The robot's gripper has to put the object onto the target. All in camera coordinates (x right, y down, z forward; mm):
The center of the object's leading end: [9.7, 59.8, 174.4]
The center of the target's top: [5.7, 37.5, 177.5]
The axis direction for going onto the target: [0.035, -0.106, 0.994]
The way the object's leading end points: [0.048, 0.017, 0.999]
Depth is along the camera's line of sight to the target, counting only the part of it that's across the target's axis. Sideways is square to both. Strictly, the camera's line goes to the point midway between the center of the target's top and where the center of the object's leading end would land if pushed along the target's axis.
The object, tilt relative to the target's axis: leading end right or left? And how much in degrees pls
right, 1°
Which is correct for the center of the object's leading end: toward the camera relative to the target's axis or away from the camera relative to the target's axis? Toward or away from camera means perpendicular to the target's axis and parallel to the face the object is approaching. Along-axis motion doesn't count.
away
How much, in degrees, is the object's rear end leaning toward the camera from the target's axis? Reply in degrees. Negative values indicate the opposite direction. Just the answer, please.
7
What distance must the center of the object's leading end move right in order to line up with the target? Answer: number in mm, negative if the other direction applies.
-4
